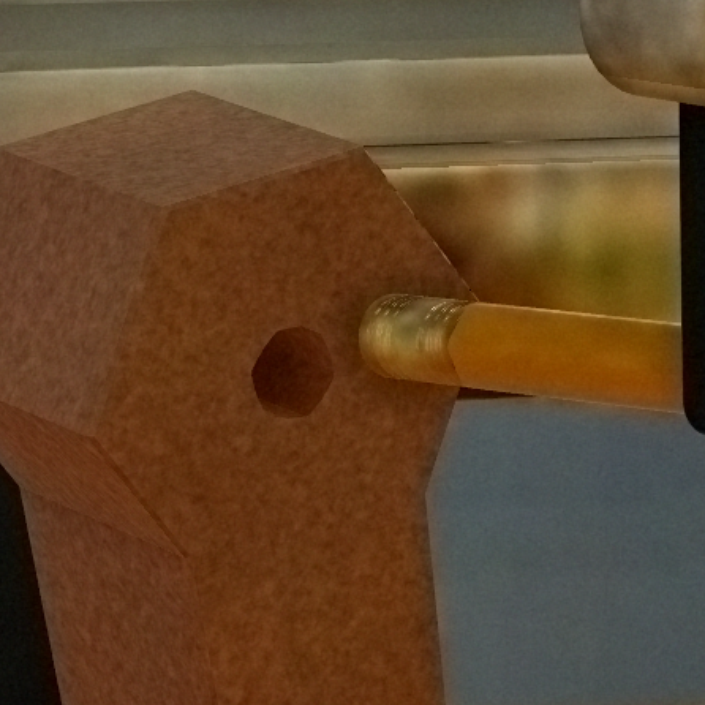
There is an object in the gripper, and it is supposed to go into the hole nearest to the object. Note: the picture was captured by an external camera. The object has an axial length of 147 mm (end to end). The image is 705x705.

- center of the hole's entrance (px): [293, 372]
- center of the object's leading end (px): [393, 333]
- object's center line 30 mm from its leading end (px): [604, 357]
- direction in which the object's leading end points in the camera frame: [-0.61, -0.06, 0.79]
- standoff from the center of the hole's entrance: 0.016 m
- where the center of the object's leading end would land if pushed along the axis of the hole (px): [293, 297]
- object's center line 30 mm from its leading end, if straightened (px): [590, 406]
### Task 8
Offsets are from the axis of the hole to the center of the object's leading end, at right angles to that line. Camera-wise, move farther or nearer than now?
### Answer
Farther
